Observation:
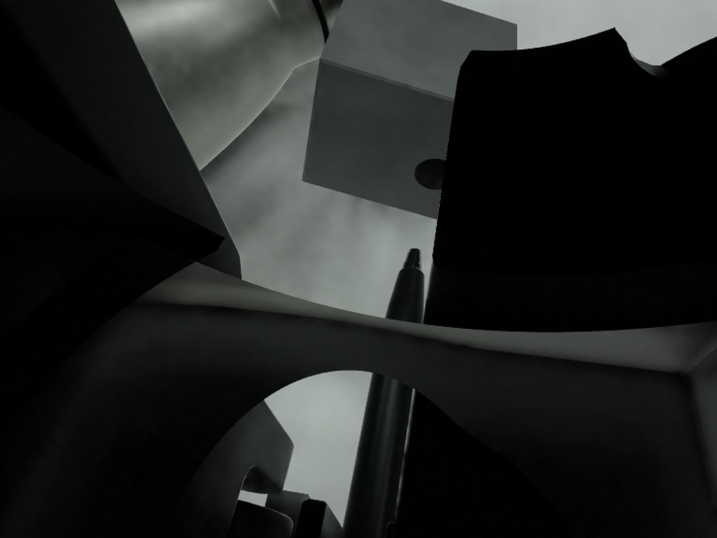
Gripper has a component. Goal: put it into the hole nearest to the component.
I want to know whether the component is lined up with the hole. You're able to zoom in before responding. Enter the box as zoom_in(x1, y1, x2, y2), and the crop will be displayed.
zoom_in(280, 80, 550, 350)
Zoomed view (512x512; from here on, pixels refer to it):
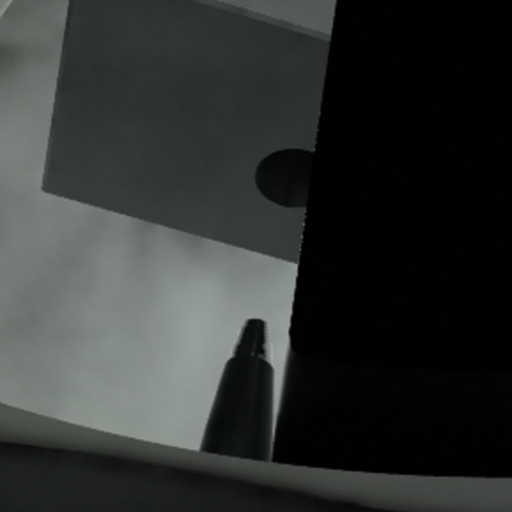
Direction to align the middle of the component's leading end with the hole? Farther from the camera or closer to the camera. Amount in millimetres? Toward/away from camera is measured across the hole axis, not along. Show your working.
Leading end at [256, 324], hole at [294, 179]
Gap along the axis ≈ 21.0 mm
Pushed straight in, it lands at [275, 201]
Its miss has a component of 23.8 px farther from the camera
Scale that way ≈ 5.49 px/mm
Offset = 23.8 / 5.49 = 4.3 mm
Answer: 4.3 mm closer
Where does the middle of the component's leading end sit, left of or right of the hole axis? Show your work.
Leading end at [256, 324], hole at [294, 179]
Gap along the axis ≈ 21.0 mm
Pushed straight in, it lands at [275, 201]
Its miss has a component of 16.0 px left
Scale that way ≈ 7.62 px/mm
Offset = 16.0 / 7.62 = 2.1 mm
Answer: Left
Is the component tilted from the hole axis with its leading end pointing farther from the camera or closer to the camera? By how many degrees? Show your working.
Leading end at [256, 324]
10 mm back along its center line: [245, 392]
If it were straight, that would be at [246, 393]
The difference has a component of 1.1 px closer to the camera
At about 4.67 px/mm, that's 1.1 / 4.67 = 0.2 mm
Its back end leans asin(0.2 / 10) = 1° that way, so its leading end points farther from the camera
Answer: 1 degree farther
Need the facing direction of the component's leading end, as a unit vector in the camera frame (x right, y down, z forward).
[0.20, -0.80, 0.57]
